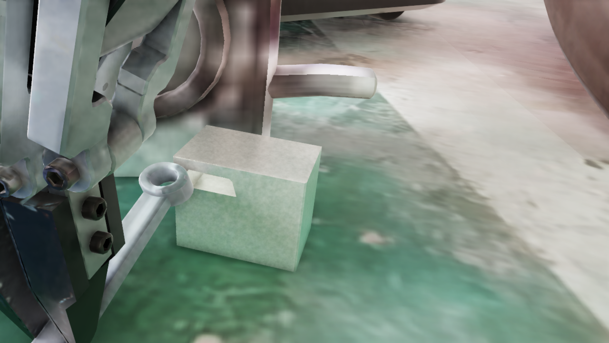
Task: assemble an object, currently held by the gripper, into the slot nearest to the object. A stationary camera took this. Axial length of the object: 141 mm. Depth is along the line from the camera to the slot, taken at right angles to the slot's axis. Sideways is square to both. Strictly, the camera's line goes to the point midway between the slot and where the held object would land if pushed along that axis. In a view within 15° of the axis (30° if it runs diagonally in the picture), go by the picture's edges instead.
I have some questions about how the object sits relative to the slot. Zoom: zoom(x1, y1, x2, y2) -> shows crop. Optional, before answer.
zoom(30, 70, 270, 310)
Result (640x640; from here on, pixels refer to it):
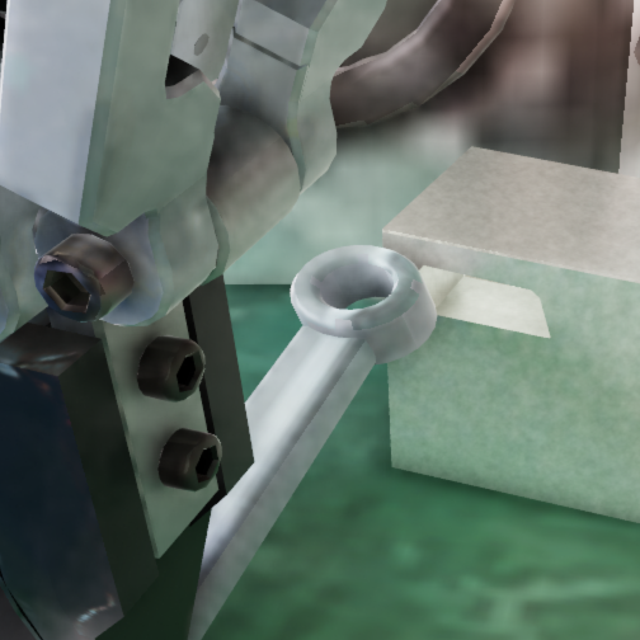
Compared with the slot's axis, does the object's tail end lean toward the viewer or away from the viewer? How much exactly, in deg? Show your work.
Leading end at (389, 260)
30 mm back along its center line: (290, 402)
If it were straight, that would be at (284, 364)
The difference has a component of 30.0 px away from the viewer
At about 5.55 px/mm, that's 30.0 / 5.55 = 5.4 mm
Its tail end leans asin(5.4 / 30) = 10° that way, so its leading end points toward the viewer
Answer: 10° away
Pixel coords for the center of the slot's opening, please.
(484, 301)
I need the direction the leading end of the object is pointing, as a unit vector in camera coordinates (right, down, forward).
[0.23, -0.63, 0.74]
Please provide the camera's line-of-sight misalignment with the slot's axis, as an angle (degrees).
37
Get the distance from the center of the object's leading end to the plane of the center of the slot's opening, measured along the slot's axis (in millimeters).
2.1
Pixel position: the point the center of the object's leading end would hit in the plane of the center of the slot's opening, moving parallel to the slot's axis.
(396, 254)
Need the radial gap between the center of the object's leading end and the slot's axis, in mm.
15.3
